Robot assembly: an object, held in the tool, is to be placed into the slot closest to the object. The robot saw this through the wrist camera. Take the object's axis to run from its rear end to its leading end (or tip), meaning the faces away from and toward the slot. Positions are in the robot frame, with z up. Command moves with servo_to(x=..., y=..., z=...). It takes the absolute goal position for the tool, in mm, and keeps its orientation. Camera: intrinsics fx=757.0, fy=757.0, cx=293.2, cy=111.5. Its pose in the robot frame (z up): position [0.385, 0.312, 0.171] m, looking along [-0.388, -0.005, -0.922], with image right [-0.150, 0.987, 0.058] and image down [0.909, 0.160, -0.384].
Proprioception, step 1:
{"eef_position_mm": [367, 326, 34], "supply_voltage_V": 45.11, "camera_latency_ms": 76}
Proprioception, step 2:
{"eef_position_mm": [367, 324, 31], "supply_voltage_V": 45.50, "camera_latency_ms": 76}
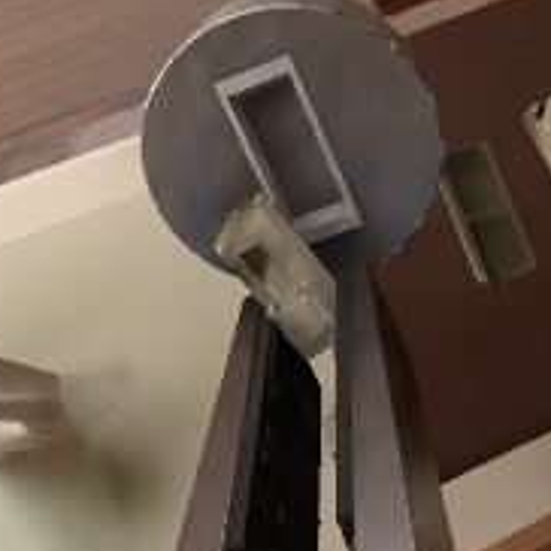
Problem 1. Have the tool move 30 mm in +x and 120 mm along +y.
servo_to(x=397, y=444, z=31)

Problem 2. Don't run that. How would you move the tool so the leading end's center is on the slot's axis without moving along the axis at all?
servo_to(x=353, y=321, z=43)

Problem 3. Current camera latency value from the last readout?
76 ms

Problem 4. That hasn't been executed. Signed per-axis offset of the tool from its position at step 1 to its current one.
[0, -2, -3]
